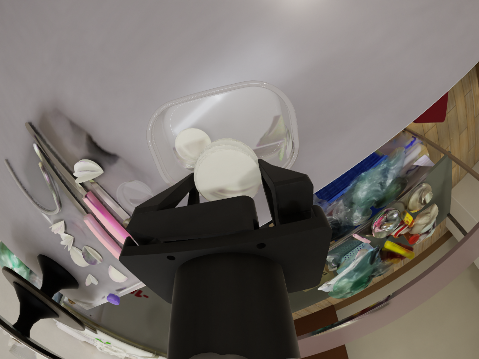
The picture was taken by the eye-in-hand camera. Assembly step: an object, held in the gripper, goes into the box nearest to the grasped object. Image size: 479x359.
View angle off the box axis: 22°
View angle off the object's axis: 23°
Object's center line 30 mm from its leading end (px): (226, 179)
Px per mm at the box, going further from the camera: 1.0
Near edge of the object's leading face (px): (231, 137)
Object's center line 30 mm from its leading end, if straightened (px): (226, 181)

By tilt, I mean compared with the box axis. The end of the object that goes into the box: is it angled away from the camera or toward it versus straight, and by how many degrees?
Away from the camera, 4°

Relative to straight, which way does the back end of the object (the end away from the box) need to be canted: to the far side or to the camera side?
Far side
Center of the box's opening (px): (221, 144)
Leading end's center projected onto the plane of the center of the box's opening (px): (228, 162)
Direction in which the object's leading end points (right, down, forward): [-0.02, -0.46, 0.89]

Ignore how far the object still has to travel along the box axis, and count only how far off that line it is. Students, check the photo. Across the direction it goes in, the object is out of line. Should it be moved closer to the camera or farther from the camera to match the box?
Closer

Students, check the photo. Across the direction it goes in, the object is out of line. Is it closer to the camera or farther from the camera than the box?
Farther
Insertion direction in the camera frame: [-0.01, -0.51, 0.86]
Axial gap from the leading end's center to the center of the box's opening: 3.6 mm
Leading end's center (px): (228, 164)
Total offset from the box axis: 19.0 mm
